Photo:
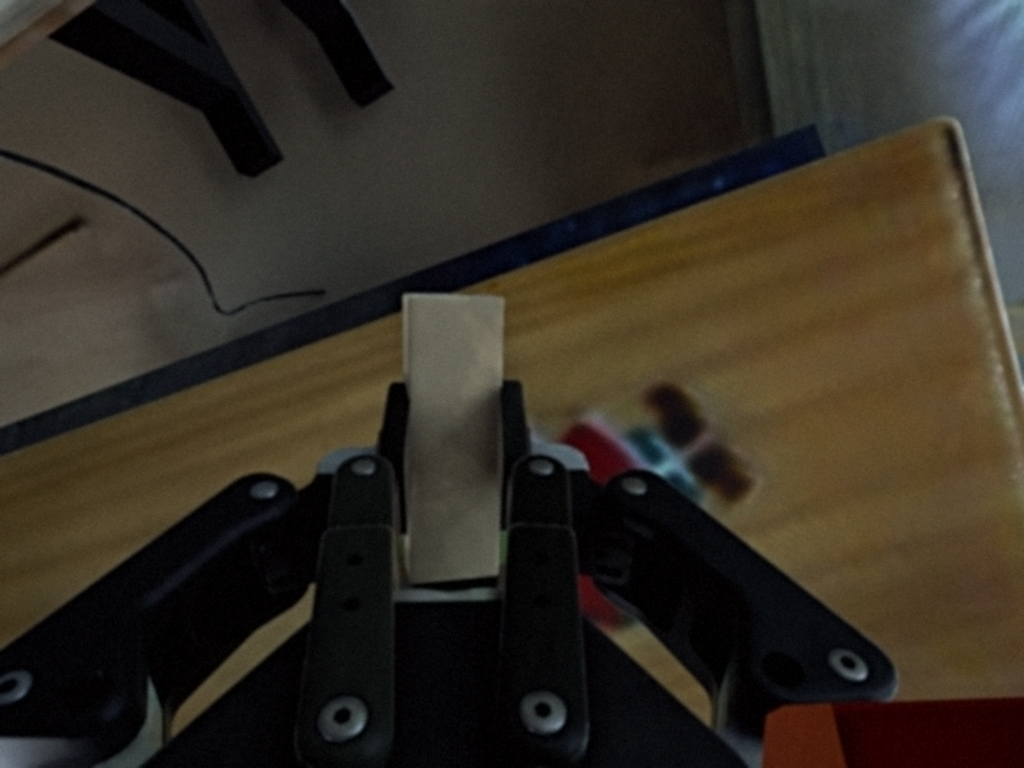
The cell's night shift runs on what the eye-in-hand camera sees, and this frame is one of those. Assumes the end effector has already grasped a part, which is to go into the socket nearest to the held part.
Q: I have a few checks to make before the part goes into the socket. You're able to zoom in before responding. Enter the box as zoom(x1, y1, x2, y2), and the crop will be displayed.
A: zoom(220, 240, 640, 660)
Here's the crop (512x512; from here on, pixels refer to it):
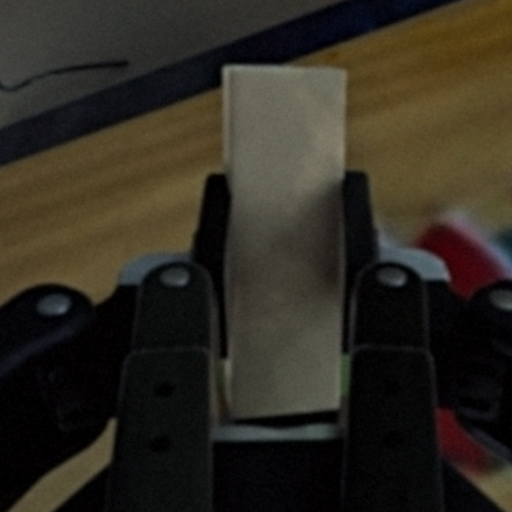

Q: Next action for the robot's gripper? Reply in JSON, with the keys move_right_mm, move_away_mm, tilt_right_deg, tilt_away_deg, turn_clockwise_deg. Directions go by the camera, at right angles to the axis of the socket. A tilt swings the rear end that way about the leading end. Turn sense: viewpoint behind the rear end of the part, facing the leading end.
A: {"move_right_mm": 0.3, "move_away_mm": 0.4, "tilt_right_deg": 0, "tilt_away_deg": 2, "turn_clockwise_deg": 18}

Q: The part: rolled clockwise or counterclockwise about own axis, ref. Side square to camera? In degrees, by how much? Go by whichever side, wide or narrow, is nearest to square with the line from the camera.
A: counterclockwise, 10°

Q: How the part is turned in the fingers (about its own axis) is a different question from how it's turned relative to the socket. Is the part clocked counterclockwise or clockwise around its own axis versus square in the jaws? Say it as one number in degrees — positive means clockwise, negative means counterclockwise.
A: -11
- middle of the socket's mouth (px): x=282, y=410
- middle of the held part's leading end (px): x=281, y=400
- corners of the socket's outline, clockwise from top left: x=234, y=394, x=341, y=398, x=336, y=428, x=219, y=423
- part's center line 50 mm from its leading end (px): x=282, y=184
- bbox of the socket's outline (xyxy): [219, 394, 341, 428]
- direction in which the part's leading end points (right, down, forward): [-0.02, 0.99, 0.17]
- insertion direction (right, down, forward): [-0.01, 0.99, 0.14]
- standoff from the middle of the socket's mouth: 2.5 mm
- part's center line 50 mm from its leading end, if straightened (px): x=281, y=183
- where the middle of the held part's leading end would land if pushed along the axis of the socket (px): x=281, y=411
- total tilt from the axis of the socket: 2°
